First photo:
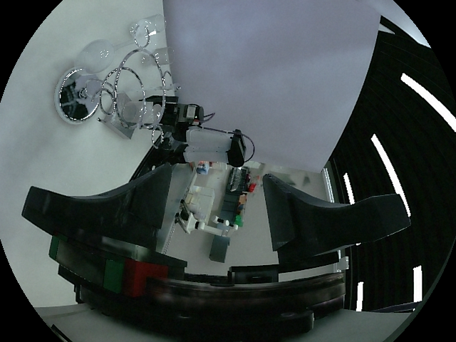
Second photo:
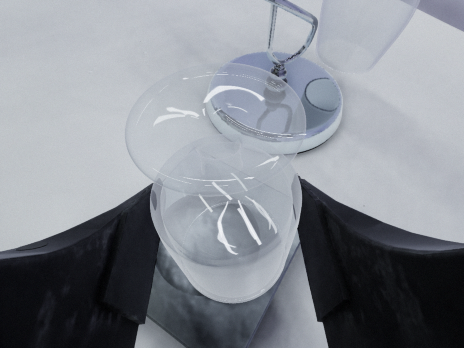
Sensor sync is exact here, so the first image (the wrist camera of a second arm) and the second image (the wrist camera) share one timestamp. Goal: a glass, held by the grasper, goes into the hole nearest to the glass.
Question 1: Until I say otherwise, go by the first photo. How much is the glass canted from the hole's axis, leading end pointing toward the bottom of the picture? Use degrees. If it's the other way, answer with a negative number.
-4
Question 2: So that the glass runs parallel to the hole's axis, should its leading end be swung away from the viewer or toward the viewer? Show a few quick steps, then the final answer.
If it were straight, the glass would be seen about 47° from end-on
It's seen about 46° from end-on
Its tail end leans 47 - 46 = 1° toward the viewer, so its leading end points away from the viewer
Final answer: Toward
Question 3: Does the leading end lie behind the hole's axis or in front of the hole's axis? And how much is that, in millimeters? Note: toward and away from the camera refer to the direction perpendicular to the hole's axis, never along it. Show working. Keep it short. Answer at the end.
The first photo: leading end at (130, 111), hole at (127, 117)
The second photo: leading end at (233, 246), hole at (206, 237)
Let g be the gap along the axis, d the offset away from the first photo's camera, and s the offset downward in the first photo
s ≈ -17.6 mm
In the first photo it looks 8.2 mm out along the axis: 0.72 g + 0.69 d + 0.01 s = 8.2
In the second photo it looks -8.3 mm out along the axis: 0.36 g - 0.92 d + 0.17 s = -8.3
Solving: g = 4.4 mm, d = 7.5 mm
Final answer: Behind, 7.5 mm
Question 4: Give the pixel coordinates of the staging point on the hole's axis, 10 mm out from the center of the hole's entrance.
(129, 117)
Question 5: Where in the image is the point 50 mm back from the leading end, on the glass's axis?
(141, 112)
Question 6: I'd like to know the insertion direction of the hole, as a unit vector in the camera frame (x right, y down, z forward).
[-0.98, -0.15, 0.12]
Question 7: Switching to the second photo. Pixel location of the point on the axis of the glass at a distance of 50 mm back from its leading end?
(227, 209)
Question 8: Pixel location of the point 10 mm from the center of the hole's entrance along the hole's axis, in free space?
(205, 232)
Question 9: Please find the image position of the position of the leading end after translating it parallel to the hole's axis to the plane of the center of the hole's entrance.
(232, 248)
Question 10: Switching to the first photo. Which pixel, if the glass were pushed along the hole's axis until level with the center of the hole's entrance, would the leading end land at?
(129, 111)
